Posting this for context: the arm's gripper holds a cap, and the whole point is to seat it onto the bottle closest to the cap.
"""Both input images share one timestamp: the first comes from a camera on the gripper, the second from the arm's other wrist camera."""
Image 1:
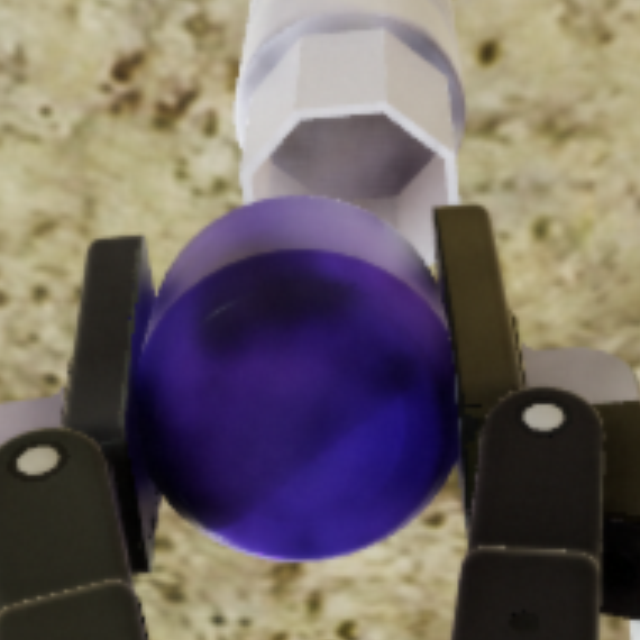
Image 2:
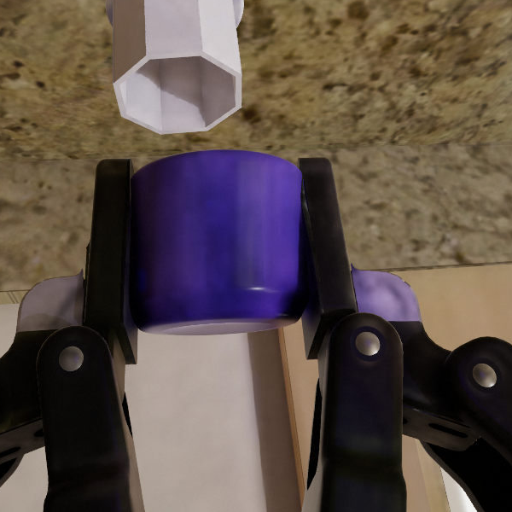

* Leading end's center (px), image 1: [300, 333]
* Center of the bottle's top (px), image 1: [351, 203]
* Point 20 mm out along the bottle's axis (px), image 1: [350, 275]
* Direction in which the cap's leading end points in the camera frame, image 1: [-0.06, -0.28, 0.96]
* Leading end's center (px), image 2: [216, 177]
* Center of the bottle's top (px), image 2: [179, 96]
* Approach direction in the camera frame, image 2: [-0.10, -0.86, 0.49]
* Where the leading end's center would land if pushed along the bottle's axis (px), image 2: [207, 82]
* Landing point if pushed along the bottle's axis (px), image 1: [306, 235]

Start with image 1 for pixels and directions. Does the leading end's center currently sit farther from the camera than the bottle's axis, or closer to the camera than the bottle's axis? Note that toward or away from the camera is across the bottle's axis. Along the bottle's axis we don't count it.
Farther

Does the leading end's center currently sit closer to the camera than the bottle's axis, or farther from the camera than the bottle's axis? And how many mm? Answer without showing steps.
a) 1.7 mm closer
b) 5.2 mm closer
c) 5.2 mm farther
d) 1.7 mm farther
c

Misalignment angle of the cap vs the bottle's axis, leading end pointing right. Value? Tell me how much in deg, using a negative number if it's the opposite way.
0

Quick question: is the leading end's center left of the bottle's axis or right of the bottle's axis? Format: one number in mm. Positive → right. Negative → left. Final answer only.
-6.0

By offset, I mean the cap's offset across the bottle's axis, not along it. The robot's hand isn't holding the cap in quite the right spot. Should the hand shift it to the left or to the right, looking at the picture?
It should shift it to the right.

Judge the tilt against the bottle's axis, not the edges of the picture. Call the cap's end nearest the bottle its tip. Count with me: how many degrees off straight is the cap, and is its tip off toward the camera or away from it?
14 degrees, away from the camera.

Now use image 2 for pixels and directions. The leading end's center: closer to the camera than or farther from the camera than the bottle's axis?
Closer
